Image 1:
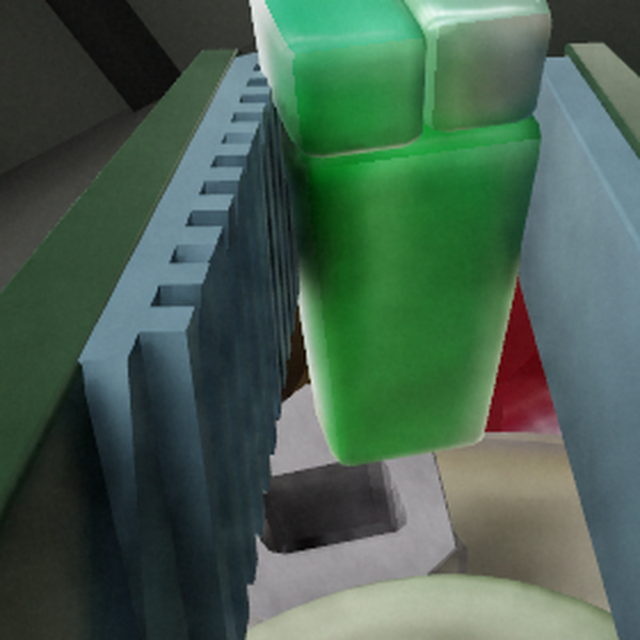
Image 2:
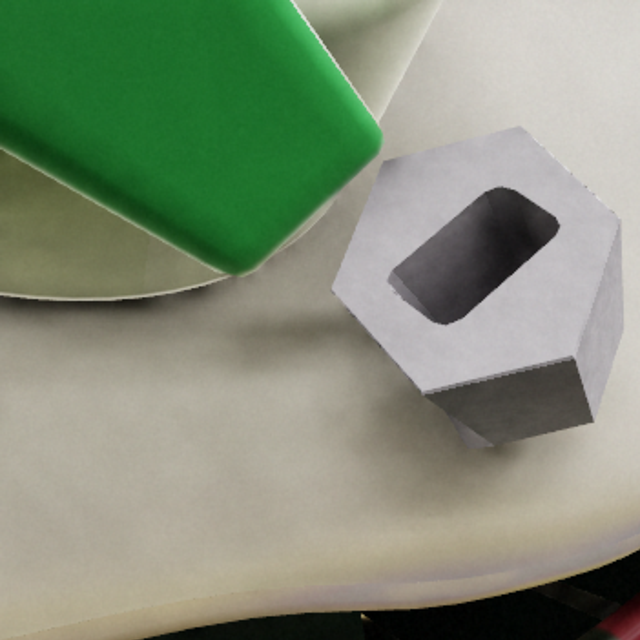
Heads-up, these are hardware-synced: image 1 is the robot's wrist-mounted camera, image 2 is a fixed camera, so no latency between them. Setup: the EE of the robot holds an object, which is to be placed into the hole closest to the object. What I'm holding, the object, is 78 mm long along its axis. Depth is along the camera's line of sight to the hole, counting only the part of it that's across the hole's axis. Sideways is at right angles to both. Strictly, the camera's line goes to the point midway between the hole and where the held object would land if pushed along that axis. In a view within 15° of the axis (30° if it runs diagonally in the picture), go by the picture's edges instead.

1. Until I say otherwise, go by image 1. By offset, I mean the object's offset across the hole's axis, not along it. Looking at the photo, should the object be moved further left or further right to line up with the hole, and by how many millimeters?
Further left, 13 mm
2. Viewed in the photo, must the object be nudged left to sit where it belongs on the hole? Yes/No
Yes
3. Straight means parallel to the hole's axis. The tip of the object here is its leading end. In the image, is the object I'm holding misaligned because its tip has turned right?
No
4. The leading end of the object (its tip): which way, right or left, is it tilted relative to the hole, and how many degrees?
Left, 4°
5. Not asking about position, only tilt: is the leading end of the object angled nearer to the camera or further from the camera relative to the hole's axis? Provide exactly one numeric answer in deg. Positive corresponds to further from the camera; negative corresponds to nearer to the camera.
1
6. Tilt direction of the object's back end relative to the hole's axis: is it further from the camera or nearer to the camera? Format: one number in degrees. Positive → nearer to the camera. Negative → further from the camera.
1
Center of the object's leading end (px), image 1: (398, 428)
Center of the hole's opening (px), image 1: (325, 504)
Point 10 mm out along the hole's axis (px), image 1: (318, 483)
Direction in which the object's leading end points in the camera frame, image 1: [0.00, 0.58, 0.81]
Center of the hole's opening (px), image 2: (473, 253)
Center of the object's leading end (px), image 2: (288, 193)
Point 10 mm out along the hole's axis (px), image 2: (452, 215)
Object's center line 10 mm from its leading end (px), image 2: (210, 124)
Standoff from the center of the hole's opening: 28 mm
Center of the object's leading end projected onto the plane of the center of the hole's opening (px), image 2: (399, 306)
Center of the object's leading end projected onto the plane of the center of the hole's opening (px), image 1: (406, 495)
